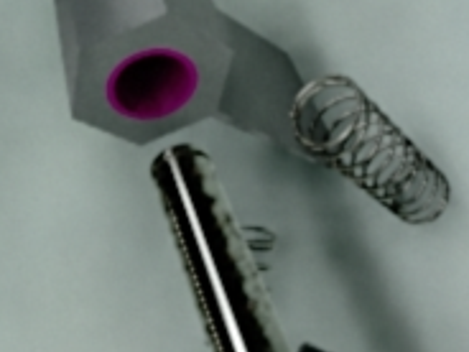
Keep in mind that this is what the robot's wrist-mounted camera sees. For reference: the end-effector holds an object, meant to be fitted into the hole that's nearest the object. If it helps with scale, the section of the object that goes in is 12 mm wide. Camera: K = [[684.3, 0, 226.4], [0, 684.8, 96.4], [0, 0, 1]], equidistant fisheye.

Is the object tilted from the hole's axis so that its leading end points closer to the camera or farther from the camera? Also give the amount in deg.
2 deg farther

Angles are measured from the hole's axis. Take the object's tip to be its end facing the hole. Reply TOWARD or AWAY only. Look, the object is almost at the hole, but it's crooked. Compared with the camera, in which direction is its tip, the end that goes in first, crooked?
AWAY

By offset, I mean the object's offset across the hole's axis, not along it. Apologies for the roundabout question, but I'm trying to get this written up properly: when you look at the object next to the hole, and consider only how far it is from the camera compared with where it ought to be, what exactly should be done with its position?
Move it closer to the camera

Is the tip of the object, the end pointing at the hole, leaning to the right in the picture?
No

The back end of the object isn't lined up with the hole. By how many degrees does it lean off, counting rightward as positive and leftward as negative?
+2°
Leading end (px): (178, 163)
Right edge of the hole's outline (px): (190, 73)
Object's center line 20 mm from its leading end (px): (208, 242)
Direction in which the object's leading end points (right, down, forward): [-0.31, -0.63, 0.71]
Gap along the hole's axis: 15 mm
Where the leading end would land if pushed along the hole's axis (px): (162, 111)
